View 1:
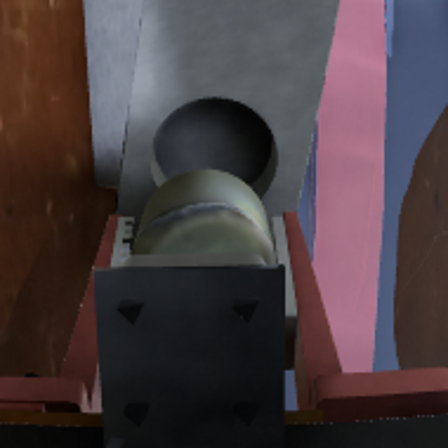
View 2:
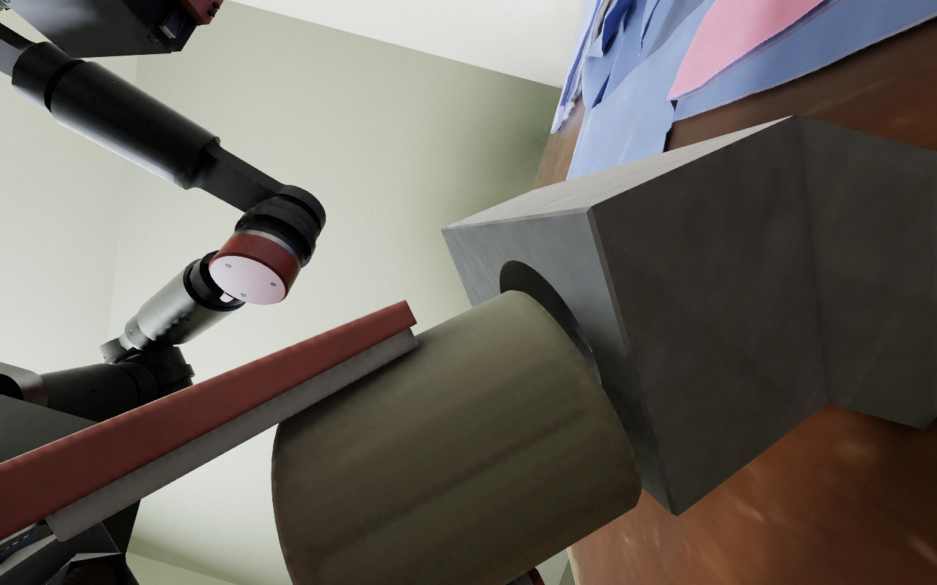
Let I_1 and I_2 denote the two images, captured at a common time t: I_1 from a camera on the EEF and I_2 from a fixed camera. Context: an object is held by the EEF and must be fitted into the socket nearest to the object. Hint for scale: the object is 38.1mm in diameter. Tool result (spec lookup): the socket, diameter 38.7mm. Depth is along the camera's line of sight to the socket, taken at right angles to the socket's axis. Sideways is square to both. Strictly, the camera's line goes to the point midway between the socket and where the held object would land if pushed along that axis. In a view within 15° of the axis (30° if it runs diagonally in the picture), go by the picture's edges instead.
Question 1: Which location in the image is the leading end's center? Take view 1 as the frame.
(204, 229)

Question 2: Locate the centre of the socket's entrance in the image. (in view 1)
(213, 159)

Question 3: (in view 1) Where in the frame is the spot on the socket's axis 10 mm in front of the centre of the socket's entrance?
(214, 170)

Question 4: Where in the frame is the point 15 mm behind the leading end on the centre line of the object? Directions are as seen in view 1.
(204, 245)

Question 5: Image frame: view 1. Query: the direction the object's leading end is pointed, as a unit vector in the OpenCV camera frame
[0.03, -0.22, 0.98]

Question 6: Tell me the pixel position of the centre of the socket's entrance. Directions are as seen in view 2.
(542, 336)

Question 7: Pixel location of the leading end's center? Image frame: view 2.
(564, 385)

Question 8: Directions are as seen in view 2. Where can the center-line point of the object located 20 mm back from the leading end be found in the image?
(460, 440)

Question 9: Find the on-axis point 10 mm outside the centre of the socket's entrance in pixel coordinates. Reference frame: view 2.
(505, 356)

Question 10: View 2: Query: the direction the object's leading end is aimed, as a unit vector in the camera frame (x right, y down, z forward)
[0.90, -0.43, 0.11]

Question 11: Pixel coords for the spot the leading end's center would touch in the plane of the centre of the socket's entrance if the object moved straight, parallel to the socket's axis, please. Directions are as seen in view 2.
(598, 365)

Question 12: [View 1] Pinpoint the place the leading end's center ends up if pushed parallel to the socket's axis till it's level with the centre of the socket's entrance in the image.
(204, 219)

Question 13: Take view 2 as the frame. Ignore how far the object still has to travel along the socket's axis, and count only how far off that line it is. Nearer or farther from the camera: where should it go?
farther

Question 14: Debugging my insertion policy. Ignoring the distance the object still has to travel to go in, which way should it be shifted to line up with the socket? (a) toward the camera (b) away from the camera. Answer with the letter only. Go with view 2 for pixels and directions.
b

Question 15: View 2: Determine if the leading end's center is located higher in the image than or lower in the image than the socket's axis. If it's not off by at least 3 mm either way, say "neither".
Lower

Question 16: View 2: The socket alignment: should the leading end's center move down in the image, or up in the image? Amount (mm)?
10.2 mm up

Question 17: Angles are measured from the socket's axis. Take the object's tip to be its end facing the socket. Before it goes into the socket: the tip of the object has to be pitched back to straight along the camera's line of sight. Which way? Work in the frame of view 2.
Away from the lens

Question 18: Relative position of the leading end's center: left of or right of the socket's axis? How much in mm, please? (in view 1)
3.7 mm left

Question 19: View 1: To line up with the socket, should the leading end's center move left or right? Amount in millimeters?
3.7 mm right

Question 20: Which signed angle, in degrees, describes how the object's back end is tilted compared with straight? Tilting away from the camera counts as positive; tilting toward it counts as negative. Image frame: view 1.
-6°

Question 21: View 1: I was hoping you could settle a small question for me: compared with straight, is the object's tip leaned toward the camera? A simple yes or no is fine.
No
